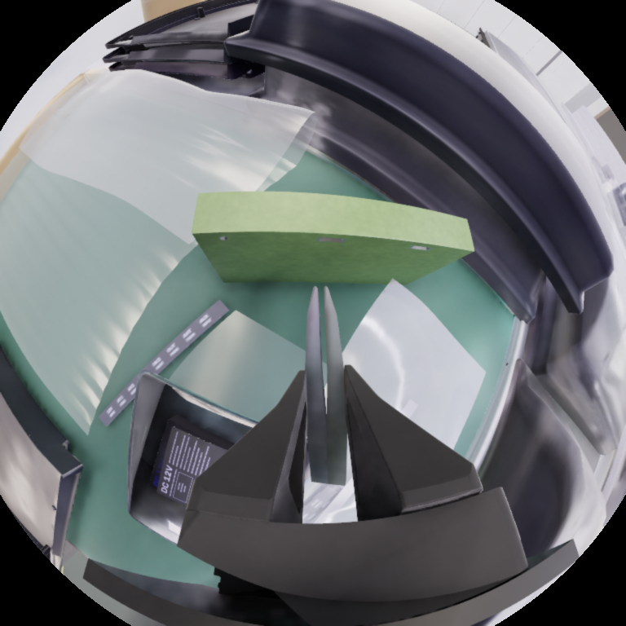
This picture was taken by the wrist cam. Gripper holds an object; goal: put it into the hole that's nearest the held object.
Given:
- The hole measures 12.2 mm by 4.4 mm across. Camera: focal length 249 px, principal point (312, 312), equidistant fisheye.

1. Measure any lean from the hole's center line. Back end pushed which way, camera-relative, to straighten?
Away from the camera.
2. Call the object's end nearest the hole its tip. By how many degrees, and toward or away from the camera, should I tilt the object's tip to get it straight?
2 degrees, toward the camera.
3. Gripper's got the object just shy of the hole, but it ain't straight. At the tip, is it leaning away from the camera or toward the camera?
Away
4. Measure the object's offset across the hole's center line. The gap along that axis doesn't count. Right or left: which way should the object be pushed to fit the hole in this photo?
It should be pushed to the right.
